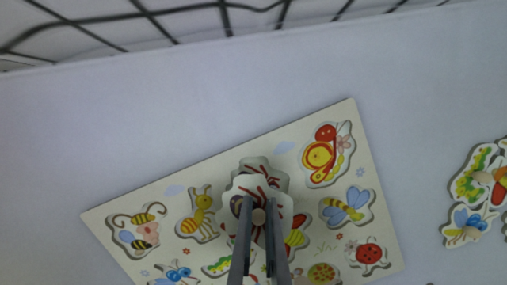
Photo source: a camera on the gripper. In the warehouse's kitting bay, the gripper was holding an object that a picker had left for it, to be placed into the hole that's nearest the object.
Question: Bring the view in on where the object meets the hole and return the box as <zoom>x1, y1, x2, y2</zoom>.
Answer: <zoom>180, 110, 330, 260</zoom>
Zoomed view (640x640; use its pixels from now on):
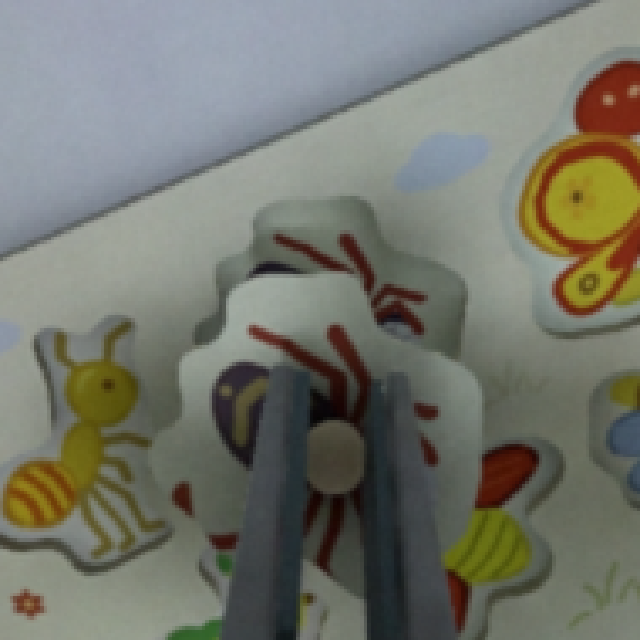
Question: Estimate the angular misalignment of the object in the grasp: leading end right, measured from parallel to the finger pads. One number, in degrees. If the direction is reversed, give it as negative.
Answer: 0
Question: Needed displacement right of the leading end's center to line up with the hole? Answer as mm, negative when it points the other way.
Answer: 5.2
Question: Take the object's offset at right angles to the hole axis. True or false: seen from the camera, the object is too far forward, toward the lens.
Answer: False
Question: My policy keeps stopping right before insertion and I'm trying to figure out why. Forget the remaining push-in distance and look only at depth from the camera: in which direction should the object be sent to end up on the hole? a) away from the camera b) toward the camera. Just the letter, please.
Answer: b
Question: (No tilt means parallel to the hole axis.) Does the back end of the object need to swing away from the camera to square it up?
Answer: Yes
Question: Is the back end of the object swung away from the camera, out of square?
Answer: No
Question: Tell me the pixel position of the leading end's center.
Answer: [318, 432]
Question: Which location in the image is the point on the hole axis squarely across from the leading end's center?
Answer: [342, 399]
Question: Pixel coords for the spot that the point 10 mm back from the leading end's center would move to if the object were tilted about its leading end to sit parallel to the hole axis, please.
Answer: [320, 466]
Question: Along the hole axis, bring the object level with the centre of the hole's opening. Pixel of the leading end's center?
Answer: [314, 350]
